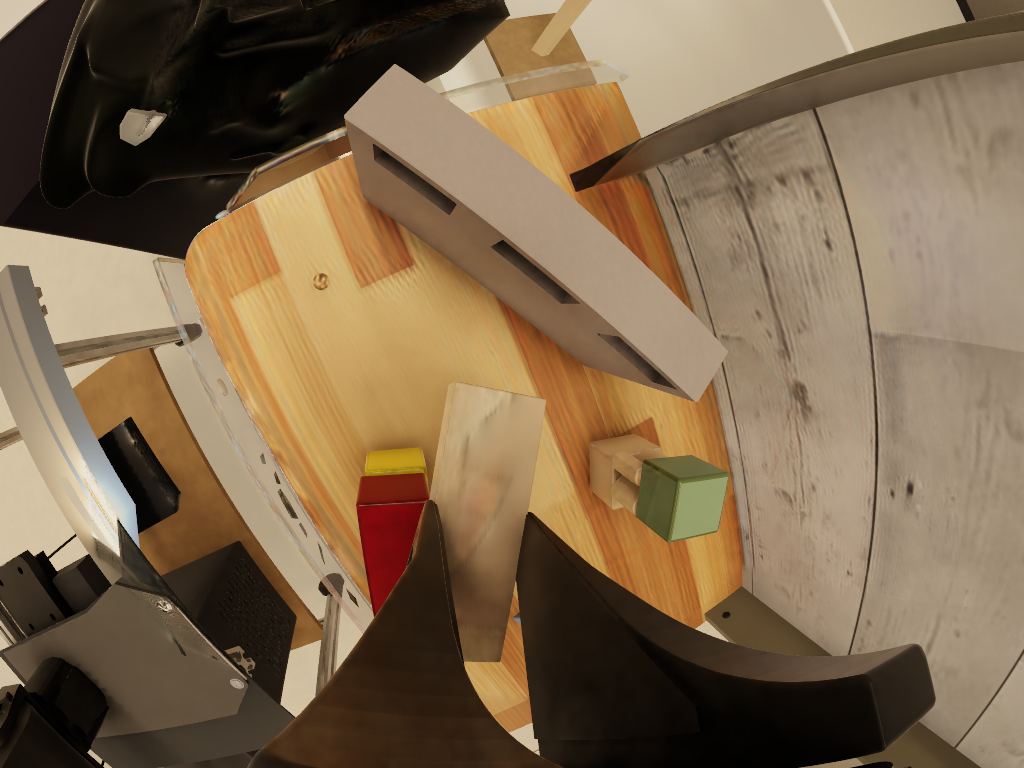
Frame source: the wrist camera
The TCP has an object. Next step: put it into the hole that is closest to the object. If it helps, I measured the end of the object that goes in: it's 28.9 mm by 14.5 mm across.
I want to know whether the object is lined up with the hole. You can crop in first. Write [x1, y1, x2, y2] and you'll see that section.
[170, 30, 790, 650]
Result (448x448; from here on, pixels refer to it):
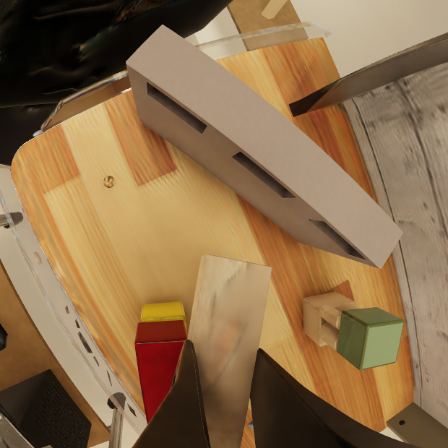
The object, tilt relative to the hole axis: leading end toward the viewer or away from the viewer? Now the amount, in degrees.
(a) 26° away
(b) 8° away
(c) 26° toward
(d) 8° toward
b
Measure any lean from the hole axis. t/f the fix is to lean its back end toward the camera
false
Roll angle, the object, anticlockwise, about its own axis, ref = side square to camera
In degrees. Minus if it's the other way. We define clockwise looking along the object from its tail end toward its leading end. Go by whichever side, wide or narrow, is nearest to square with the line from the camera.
-14
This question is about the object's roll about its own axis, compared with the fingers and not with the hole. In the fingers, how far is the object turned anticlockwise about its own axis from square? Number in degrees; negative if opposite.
-1
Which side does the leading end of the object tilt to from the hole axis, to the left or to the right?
left
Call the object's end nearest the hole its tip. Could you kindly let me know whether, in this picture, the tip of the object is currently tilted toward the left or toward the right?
The tip is tilted toward the left.
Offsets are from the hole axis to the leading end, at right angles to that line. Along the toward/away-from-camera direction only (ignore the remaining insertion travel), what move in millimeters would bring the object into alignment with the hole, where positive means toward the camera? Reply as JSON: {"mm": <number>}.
{"mm": 3.7}
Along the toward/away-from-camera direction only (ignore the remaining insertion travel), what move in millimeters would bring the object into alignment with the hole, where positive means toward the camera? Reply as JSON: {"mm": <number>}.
{"mm": 3.7}
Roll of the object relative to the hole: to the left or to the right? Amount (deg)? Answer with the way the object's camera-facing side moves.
left, 4°
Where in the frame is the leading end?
(236, 261)
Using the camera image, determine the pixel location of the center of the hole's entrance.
(263, 176)
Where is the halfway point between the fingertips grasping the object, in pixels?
(220, 349)
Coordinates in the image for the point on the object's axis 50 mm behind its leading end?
(217, 372)
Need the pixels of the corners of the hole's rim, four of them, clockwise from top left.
(231, 156), (240, 151), (297, 197), (282, 197)
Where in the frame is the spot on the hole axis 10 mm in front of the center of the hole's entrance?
(249, 194)
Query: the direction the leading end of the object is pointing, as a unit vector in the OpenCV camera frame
[0.17, -0.98, 0.11]
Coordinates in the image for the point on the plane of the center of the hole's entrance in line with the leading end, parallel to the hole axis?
(284, 193)
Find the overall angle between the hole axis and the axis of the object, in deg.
27°
